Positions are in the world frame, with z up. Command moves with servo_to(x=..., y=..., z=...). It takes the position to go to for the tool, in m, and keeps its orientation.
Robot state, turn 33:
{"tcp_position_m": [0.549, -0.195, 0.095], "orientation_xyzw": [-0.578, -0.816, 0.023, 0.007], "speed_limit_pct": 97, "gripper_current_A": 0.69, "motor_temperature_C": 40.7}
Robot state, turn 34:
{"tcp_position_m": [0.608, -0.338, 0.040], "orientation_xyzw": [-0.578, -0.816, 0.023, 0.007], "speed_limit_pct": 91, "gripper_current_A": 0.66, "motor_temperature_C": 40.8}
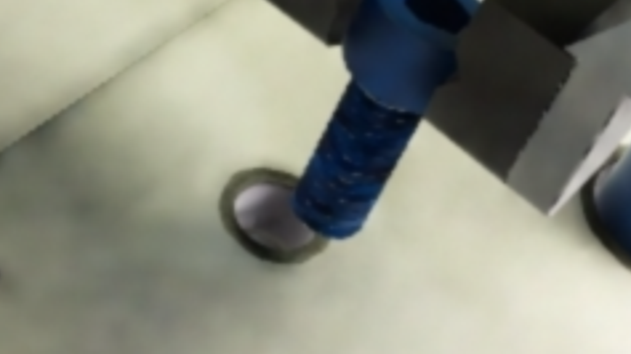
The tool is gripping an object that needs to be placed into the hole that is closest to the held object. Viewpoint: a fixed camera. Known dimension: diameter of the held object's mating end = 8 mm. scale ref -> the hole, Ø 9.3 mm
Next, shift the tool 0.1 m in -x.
servo_to(x=0.508, y=-0.338, z=0.040)

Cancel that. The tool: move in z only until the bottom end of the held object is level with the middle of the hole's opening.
servo_to(x=0.608, y=-0.338, z=0.034)
